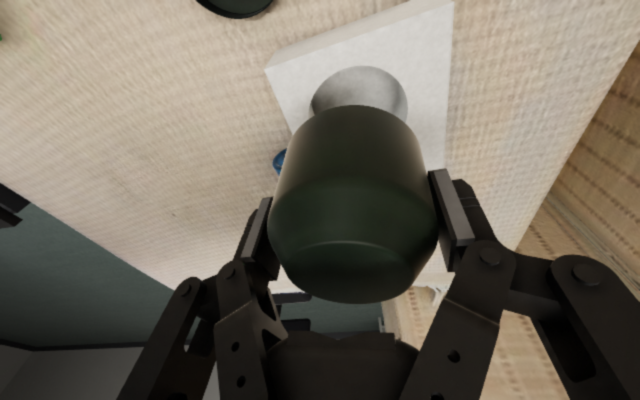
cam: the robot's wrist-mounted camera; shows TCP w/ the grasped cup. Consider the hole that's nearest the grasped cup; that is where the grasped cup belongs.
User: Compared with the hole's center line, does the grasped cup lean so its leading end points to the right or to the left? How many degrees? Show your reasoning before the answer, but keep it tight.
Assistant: Leading end at [350, 170]
50 mm back along its center line: [348, 243]
If it were straight, that would be at [356, 244]
The difference has a component of 8.1 px to the left
At about 2.37 px/mm, that's 8.1 / 2.37 = 3.4 mm
Its rear end leans asin(3.4 / 50) = 4° that way, so its leading end points to the right
Answer: 4° right

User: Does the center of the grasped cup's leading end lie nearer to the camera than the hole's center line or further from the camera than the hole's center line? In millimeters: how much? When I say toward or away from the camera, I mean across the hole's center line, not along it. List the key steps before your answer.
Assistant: Leading end at [350, 170], hole at [356, 119]
Gap along the axis ≈ 70.2 mm
Pushed straight in, it lands at [346, 114]
Its miss has a component of 6.7 px nearer to the camera
Scale that way ≈ 1.2 px/mm
Offset = 6.7 / 1.2 = 5.6 mm
Answer: 5.6 mm nearer

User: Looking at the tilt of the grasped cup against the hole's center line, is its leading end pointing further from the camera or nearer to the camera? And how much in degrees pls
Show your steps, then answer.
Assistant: Leading end at [350, 170]
50 mm back along its center line: [348, 243]
If it were straight, that would be at [356, 244]
The difference has a component of 1.7 px nearer to the camera
At about 1.35 px/mm, that's 1.7 / 1.35 = 1.3 mm
Its rear end leans asin(1.3 / 50) = 1° that way, so its leading end points further from the camera
Answer: 1° further

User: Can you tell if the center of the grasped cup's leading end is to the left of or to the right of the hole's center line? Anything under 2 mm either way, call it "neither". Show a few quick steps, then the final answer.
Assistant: Leading end at [350, 170], hole at [356, 119]
Gap along the axis ≈ 70.2 mm
Pushed straight in, it lands at [346, 114]
Its miss has a component of 9.9 px to the left
Scale that way ≈ 1.29 px/mm
Offset = 9.9 / 1.29 = 7.7 mm
Answer: Left

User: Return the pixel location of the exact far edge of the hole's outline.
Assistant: [360, 159]

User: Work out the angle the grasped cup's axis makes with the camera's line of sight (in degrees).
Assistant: 38

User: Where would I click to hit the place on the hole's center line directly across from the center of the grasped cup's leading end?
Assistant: [365, 176]
